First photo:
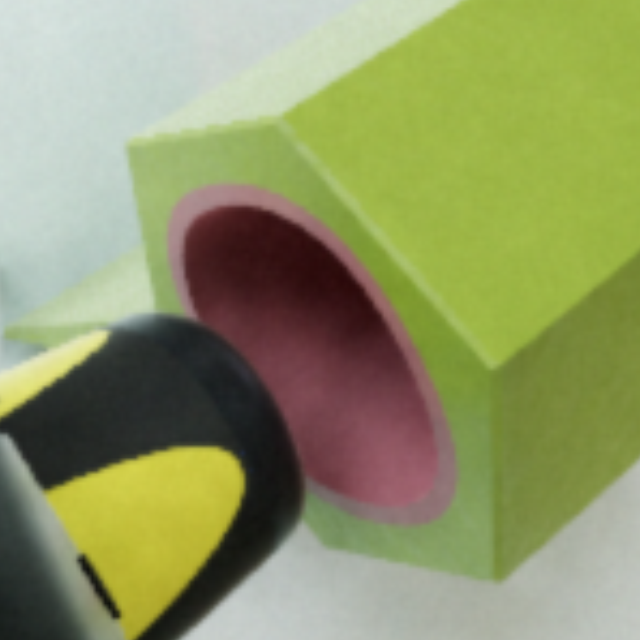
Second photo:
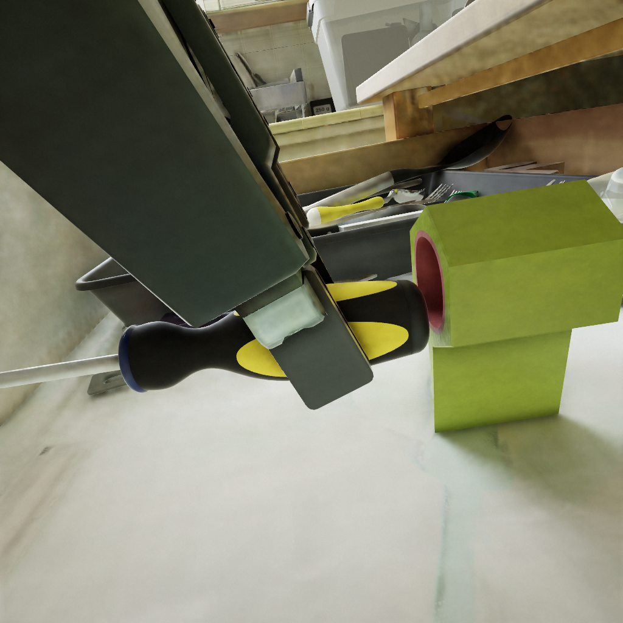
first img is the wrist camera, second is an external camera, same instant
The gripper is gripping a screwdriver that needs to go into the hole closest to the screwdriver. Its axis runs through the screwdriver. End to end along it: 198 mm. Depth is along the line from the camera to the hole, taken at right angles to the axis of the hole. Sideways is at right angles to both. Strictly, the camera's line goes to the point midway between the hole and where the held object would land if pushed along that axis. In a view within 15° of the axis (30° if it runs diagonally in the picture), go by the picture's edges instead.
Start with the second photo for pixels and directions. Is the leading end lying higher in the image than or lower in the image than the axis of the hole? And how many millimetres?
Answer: lower, 9.7 mm

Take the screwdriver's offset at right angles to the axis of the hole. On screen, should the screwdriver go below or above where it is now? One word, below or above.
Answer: above

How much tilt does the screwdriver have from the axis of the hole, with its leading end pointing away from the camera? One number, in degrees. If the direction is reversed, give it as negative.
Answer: -0.6

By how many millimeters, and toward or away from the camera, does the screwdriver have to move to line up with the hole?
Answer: 0.8 mm toward the camera.

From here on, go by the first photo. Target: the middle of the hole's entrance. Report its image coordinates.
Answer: [303, 359]

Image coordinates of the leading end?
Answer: [241, 403]

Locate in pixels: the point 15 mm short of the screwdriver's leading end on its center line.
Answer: [101, 497]

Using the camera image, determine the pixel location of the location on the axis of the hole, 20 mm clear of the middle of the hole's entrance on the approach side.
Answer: [109, 494]

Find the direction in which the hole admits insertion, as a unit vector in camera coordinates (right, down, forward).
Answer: [0.78, -0.41, 0.48]

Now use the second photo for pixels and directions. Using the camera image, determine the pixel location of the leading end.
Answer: [425, 313]

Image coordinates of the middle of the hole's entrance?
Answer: [428, 282]

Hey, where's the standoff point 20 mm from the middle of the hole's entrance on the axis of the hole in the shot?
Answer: [365, 292]

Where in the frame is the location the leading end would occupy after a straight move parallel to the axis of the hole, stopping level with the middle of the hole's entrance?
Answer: [432, 312]

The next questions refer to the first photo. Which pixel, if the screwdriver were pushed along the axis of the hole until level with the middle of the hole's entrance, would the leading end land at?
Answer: [261, 389]
